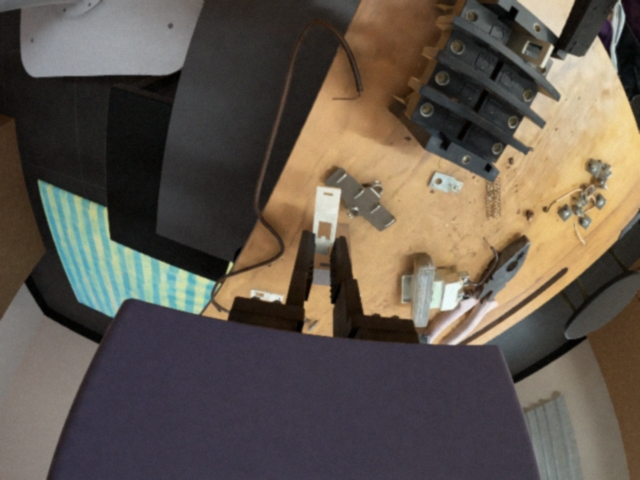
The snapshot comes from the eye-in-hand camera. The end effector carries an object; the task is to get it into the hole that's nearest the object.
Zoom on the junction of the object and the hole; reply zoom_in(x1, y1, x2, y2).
zoom_in(210, 170, 380, 340)
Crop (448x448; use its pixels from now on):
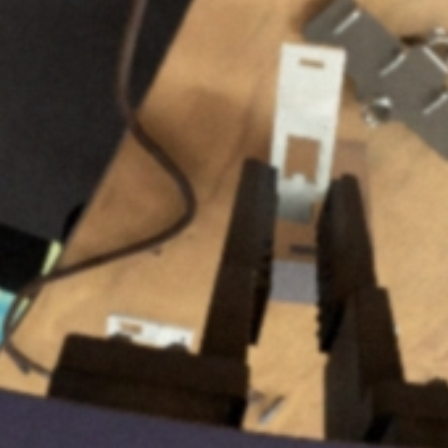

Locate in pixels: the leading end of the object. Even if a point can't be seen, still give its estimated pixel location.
(294, 220)

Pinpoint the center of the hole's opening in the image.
(316, 251)

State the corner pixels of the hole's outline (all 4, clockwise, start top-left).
(290, 244), (342, 249), (342, 258), (289, 253)

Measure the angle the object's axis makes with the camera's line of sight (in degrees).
60°

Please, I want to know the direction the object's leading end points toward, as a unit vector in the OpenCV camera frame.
[-0.09, 0.88, 0.46]

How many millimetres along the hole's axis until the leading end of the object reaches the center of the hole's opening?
20 mm

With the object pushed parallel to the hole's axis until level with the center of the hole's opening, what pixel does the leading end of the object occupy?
(284, 279)

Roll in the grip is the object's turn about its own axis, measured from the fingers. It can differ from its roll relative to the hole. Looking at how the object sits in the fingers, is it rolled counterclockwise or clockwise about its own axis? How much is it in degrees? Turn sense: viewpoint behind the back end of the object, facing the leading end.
clockwise, 13°

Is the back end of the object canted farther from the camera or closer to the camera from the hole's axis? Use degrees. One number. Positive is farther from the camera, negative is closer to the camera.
14

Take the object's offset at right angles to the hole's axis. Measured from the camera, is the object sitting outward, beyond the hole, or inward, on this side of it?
Inward

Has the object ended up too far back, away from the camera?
No

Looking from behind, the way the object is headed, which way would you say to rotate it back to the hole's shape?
Counterclockwise.

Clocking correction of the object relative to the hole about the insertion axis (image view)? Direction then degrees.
CCW 12 deg

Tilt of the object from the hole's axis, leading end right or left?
right

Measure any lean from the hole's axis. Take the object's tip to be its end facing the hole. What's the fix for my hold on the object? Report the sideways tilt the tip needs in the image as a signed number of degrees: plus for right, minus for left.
-3°

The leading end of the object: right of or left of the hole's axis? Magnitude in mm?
left, 6 mm

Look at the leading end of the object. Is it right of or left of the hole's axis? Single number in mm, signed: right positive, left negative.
-6

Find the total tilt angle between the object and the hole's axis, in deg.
15°
